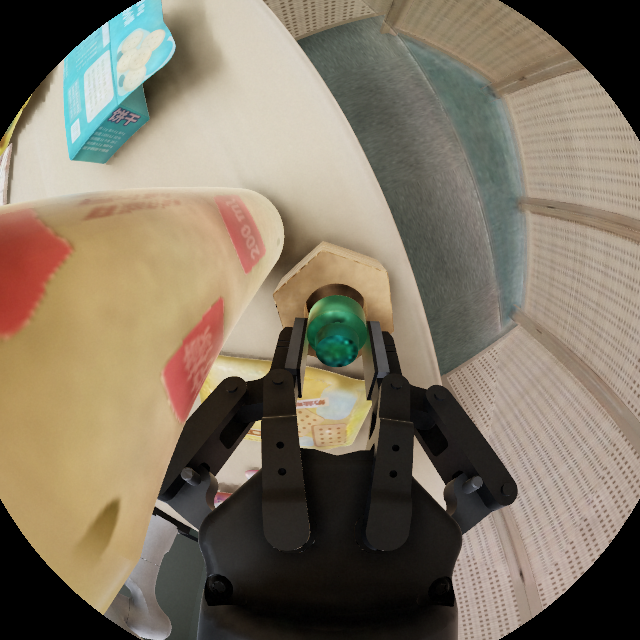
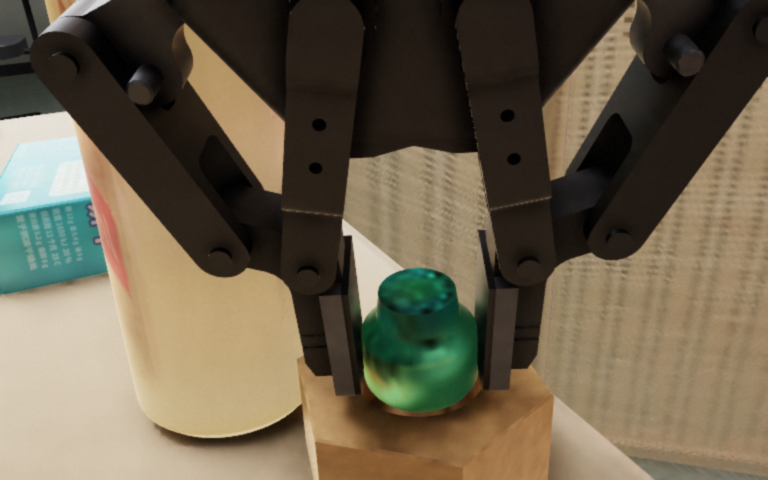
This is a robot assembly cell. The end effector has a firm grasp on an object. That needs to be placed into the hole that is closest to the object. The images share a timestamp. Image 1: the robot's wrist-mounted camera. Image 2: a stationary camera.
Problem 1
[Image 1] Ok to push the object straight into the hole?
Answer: Not yet. Swing the object's rear end 3° right and 8° closer to the camera, pivoting on its leading end. Move the object 1.9 mm closer to the camera. Then guide it straight in.
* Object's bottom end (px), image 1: (336, 318)
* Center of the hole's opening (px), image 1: (335, 314)
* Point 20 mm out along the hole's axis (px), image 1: (337, 331)
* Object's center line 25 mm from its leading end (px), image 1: (336, 347)
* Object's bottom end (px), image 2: (421, 371)
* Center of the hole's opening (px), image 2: (418, 374)
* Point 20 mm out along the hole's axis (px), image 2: (417, 313)
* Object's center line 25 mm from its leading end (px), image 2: (417, 300)
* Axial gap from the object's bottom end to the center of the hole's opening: 2.4 mm
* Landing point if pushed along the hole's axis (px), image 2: (421, 378)
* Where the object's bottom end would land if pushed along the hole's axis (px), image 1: (336, 317)
